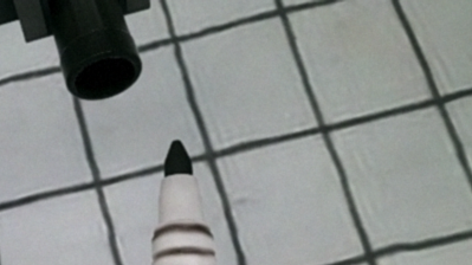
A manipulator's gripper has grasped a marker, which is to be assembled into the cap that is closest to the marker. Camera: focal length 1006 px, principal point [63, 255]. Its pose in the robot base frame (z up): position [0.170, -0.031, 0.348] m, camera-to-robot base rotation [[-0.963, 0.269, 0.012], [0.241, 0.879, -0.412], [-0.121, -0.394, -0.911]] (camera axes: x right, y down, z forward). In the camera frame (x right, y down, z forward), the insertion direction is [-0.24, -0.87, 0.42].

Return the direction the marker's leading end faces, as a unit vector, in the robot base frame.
[-0.23, -0.97, 0.12]
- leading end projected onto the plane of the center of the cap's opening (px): [146, 53]
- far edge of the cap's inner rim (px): [111, 94]
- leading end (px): [176, 140]

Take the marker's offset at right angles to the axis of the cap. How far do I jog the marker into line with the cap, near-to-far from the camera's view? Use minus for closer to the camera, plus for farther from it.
+3 mm
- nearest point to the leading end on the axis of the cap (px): [133, 165]

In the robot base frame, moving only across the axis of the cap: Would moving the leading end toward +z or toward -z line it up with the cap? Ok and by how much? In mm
-z, 4 mm
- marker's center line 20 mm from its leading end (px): [182, 240]

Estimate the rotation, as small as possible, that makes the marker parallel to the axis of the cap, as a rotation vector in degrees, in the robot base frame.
[8, 0, 13]

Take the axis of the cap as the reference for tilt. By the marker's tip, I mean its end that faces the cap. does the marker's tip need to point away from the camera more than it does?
yes
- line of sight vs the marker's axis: 67°
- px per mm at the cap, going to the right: 4.9
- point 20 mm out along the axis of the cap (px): [131, 159]

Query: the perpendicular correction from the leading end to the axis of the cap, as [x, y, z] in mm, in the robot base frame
[8.9, 0.1, -4.5]
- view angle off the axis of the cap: 56°
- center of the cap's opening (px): [105, 77]
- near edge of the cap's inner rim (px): [98, 60]

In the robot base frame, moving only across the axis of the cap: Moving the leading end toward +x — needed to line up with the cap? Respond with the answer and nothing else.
yes
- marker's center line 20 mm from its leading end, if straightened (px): [207, 231]
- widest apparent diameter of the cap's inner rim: 63 px
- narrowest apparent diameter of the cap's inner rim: 35 px

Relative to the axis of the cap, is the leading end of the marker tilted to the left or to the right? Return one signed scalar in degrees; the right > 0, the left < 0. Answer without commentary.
+14

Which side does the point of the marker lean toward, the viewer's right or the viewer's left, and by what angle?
The viewer's right, 14°
